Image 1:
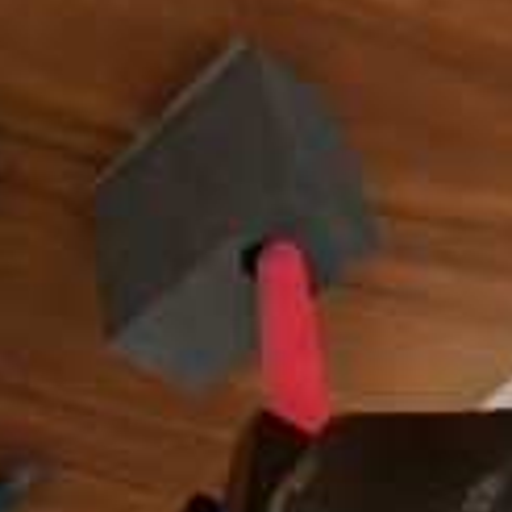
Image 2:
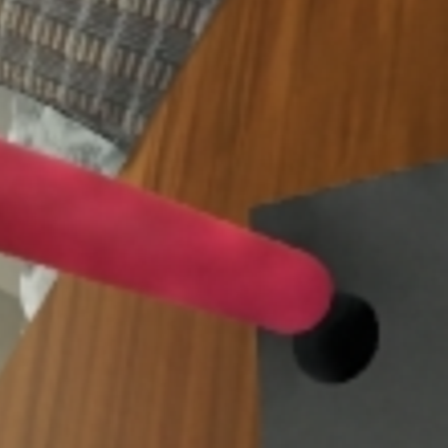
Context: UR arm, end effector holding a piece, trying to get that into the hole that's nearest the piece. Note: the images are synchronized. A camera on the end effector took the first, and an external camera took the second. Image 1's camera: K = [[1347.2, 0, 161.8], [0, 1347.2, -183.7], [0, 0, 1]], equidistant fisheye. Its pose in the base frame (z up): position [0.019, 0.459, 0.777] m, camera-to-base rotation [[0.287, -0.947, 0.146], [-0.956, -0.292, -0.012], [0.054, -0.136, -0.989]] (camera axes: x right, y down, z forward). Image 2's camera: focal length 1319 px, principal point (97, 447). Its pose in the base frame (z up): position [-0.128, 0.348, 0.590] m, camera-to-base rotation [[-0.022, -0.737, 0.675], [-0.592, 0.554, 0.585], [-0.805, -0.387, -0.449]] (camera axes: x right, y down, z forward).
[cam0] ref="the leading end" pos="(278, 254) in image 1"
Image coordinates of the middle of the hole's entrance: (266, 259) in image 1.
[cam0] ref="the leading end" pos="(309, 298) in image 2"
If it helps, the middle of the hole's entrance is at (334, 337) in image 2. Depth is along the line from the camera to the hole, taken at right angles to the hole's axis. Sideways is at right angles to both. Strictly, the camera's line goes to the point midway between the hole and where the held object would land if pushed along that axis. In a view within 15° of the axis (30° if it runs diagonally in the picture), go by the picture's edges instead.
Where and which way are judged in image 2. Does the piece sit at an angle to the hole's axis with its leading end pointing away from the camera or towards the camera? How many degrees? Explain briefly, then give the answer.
If it were straight, the piece would be seen about 29° from end-on
It's seen about 42° from end-on
Its back end leans 42 - 29 = 13° away from the camera, so its leading end points towards the camera
Answer: 13 deg towards
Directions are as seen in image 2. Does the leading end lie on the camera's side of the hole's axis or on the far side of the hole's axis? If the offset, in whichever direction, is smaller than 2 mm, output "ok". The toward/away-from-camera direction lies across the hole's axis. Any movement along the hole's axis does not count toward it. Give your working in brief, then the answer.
Image 2: leading end at (309, 298), hole at (334, 337)
Image 1: leading end at (278, 254), hole at (266, 259)
Let g be the gap along the axis, d the offset away from image 2's camera, and s the offset downward in image 2
s ≈ -2.9 mm
In image 2 it looks 4.2 mm out along the axis: 0.46 g + 0.89 d + 0.02 s = 4.2
In image 1 it looks -0.3 mm out along the axis: 0.66 g - 0.75 d + 0.05 s = -0.3
Solving: g = 3.3 mm, d = 3.1 mm
Answer: Far side
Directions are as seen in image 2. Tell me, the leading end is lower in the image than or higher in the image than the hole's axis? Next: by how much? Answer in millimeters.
2.9 mm higher
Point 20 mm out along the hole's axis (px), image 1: (283, 325)
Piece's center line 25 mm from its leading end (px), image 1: (286, 320)
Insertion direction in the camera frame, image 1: [-0.10, -0.37, 0.93]
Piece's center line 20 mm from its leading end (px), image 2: (181, 255)
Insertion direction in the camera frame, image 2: [0.58, 0.11, 0.81]
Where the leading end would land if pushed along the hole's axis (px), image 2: (322, 303)
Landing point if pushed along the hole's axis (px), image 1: (276, 244)
